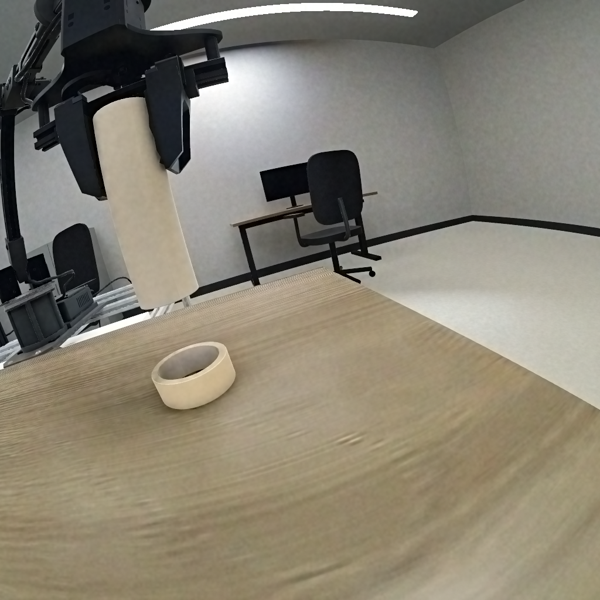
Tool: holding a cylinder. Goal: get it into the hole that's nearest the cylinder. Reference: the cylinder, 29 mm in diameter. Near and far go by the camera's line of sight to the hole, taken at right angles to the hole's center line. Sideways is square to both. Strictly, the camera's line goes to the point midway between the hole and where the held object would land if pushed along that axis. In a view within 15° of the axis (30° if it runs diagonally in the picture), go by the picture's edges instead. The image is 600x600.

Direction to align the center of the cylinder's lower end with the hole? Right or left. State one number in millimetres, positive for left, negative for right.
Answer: 2.7
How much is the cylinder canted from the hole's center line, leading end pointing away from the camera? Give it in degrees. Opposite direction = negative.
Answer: 1
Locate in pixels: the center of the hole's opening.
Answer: (188, 360)
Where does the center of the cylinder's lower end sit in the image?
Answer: (169, 297)
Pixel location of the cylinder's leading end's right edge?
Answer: (198, 286)
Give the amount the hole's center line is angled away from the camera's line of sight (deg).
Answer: 67°
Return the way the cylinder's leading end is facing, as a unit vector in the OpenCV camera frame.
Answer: [0.22, 0.92, 0.33]
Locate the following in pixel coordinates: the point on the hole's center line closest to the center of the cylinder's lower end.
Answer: (164, 298)
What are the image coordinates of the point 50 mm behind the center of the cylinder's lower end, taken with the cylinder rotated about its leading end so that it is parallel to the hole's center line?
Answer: (138, 191)
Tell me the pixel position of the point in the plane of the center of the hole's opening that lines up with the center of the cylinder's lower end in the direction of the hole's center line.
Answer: (193, 359)
